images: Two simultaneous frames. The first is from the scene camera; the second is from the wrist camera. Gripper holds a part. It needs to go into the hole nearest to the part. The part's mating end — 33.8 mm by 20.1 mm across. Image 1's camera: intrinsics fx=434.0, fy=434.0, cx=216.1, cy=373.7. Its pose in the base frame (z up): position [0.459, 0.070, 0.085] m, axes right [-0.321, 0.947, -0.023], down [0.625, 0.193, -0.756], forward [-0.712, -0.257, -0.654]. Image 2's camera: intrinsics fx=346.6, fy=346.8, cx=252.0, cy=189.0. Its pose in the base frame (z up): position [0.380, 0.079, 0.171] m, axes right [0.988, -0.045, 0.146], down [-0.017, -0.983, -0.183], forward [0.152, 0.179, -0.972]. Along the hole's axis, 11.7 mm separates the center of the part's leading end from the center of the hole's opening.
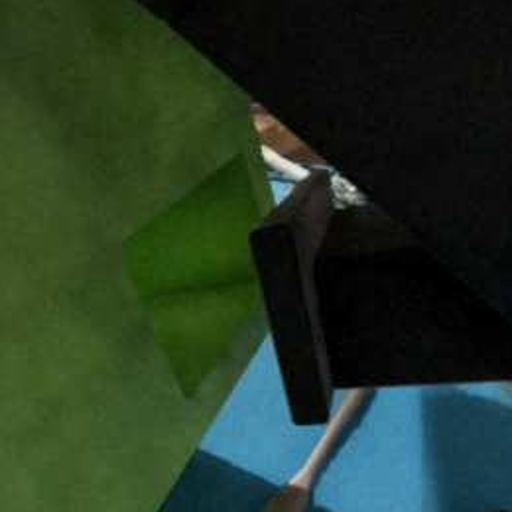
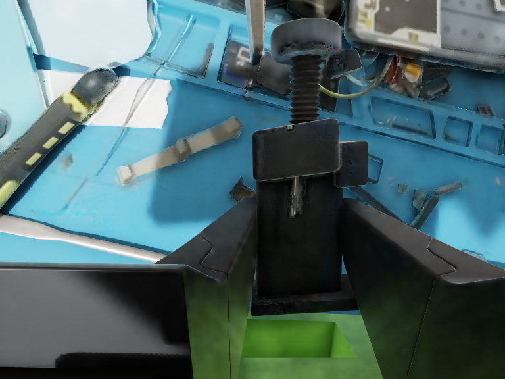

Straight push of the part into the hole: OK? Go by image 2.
No. Tilt the part's tail end 8° right, pivoting on its leading end. Twist it 7° counterclockwise, as seen from its tail end. Move the part 2.0 mm left and 3.3 mm to the near side. Then guide it straight in.

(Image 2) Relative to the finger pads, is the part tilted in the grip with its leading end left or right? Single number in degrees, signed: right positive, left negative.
+3

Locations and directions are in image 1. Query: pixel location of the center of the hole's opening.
(218, 262)

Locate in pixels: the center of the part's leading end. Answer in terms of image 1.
(299, 277)

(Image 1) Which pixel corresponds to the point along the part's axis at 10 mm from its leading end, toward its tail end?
(388, 261)

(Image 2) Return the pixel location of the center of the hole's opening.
(293, 337)

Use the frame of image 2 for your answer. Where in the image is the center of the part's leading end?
(304, 299)

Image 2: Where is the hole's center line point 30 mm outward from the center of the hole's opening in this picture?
(304, 246)

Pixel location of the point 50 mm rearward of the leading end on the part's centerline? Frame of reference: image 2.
(300, 140)

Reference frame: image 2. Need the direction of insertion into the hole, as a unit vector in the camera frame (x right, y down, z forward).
[-0.10, 0.98, 0.15]

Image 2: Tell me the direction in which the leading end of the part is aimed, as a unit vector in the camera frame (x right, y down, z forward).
[0.05, 0.99, 0.14]

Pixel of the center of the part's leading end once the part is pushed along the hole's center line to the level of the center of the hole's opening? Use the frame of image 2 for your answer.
(300, 333)

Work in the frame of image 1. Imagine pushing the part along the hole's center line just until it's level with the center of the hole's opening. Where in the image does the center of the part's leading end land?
(215, 289)

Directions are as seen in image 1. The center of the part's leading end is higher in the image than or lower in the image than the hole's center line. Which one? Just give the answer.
lower

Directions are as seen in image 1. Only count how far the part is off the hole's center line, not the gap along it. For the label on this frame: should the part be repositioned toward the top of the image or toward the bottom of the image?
Top
